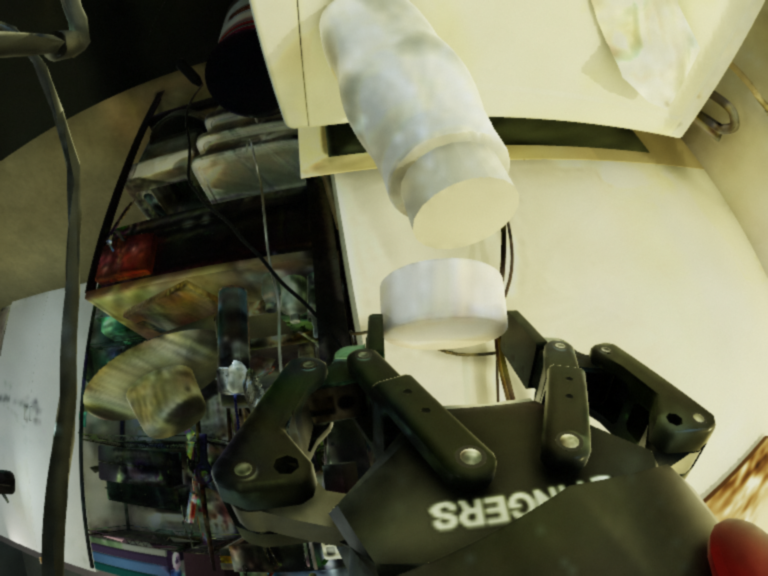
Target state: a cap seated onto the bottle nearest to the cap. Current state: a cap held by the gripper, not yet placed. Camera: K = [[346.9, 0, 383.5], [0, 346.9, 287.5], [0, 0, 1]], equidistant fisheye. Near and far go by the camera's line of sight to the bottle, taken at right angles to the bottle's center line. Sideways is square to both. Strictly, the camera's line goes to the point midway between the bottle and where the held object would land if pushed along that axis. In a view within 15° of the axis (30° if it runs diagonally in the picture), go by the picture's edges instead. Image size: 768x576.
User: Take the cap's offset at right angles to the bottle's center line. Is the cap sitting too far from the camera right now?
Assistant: Yes
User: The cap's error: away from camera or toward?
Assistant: Away from the camera.
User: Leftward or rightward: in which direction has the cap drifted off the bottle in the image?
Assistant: Leftward
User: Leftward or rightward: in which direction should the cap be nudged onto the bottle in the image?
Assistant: Rightward
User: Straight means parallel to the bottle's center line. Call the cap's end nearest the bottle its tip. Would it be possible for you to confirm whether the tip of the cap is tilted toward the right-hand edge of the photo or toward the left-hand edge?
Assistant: It is tilted toward the right-hand edge.
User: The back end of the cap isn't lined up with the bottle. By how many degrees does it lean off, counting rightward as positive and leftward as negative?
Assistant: -12°
